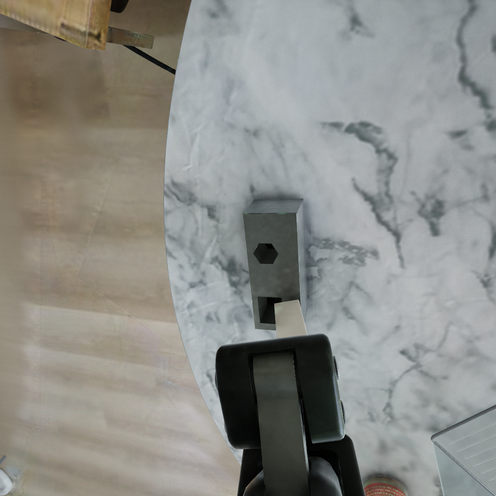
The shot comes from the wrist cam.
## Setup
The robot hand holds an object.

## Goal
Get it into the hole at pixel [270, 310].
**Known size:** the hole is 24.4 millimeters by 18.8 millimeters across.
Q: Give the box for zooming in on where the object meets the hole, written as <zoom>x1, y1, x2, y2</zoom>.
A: <zoom>220, 250, 350, 380</zoom>
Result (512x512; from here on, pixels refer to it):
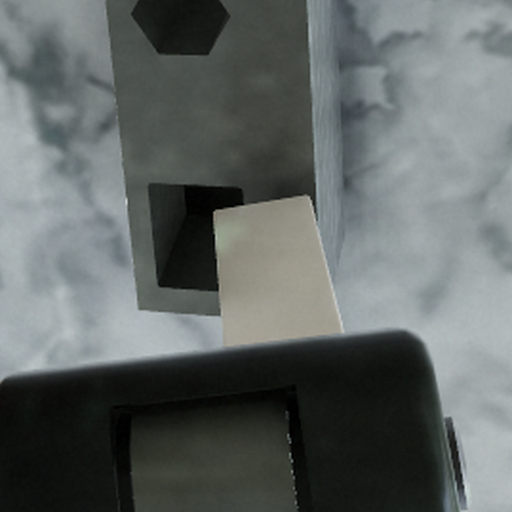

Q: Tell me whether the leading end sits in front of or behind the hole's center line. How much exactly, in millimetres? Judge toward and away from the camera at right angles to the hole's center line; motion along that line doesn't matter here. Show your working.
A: Leading end at (271, 260), hole at (199, 238)
Gap along the axis ≈ 12.3 mm
Pushed straight in, it lands at (281, 224)
Its miss has a component of 40.8 px toward the viewer
Scale that way ≈ 4.26 px/mm
Offset = 40.8 / 4.26 = 9.6 mm
Answer: 9.6 mm in front

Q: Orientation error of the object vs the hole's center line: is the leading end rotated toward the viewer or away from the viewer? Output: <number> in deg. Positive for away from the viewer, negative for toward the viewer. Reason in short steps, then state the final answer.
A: Leading end at (271, 260)
30 mm back along its center line: (282, 331)
If it were straight, that would be at (242, 362)
The difference has a component of 37.4 px toward the viewer
At about 4.8 px/mm, that's 37.4 / 4.8 = 7.8 mm
Its rear end leans asin(7.8 / 30) = 15° that way, so its leading end points away from the viewer
Answer: 15

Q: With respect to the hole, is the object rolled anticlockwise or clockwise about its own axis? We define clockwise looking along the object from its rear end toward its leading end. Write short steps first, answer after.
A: Across its leading end, its midline runs from (223, 268) to (319, 253)
Matched to the hole, that would run from (222, 262) to (320, 258)
So it's rolled about 7° anticlockwise
Answer: Anticlockwise

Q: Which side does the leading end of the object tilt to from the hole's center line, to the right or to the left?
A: Left

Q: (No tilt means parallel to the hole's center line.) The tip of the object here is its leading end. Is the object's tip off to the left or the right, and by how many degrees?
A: The left, 9°
